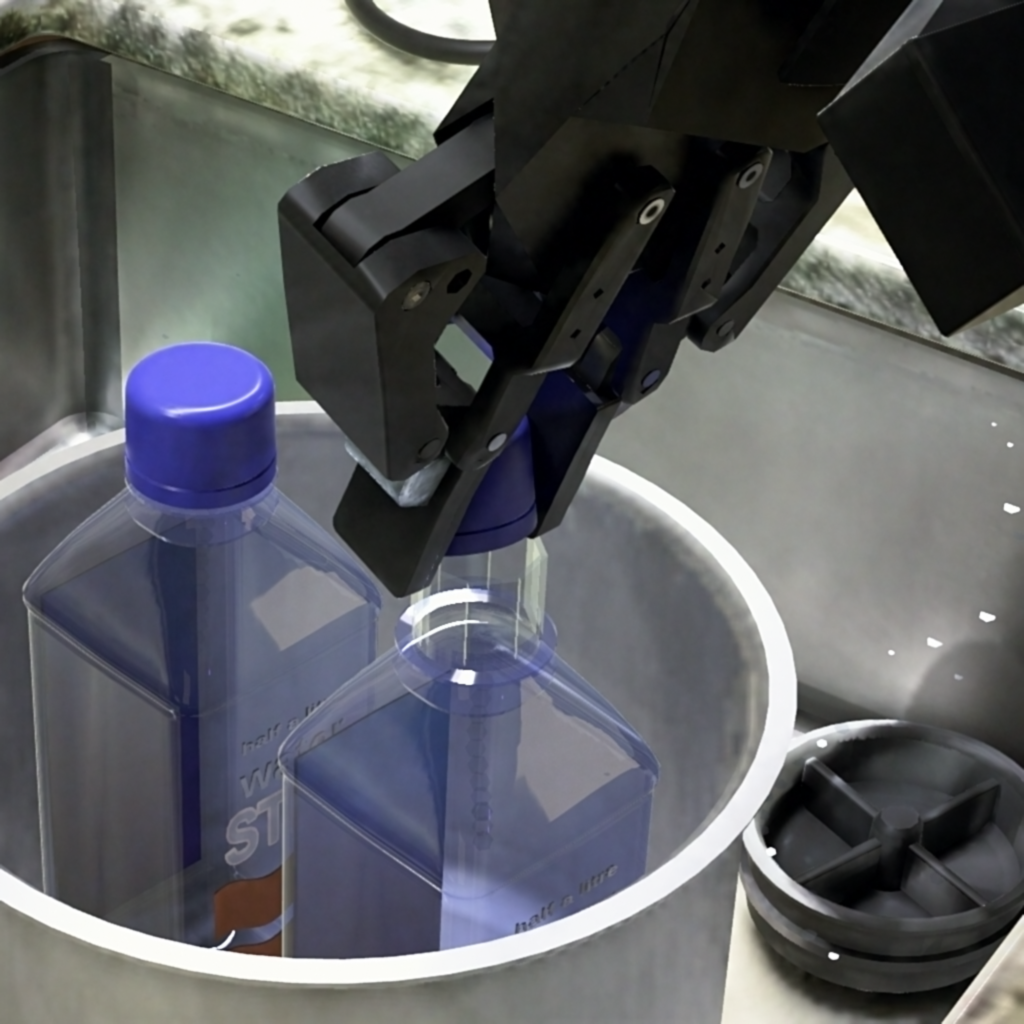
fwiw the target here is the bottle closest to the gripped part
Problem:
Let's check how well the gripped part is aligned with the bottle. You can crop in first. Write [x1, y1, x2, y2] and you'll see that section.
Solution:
[270, 370, 610, 710]
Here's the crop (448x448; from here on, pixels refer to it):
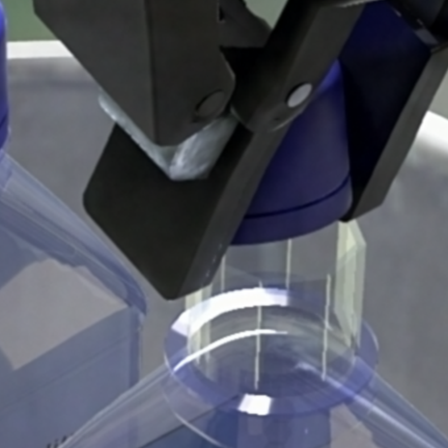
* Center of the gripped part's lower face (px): [242, 205]
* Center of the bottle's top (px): [276, 233]
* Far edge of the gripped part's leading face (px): [247, 166]
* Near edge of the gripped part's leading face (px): [237, 245]
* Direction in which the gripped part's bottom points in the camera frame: [0.05, 0.93, 0.36]
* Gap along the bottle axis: 6.2 mm
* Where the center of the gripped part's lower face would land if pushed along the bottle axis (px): [241, 239]
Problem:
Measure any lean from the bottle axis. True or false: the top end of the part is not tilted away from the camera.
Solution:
False
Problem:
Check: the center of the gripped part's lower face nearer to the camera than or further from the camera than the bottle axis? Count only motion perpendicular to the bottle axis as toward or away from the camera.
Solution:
Nearer
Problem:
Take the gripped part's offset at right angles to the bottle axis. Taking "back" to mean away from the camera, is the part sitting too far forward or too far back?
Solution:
too far forward
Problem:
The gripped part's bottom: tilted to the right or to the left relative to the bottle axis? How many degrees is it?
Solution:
6° right
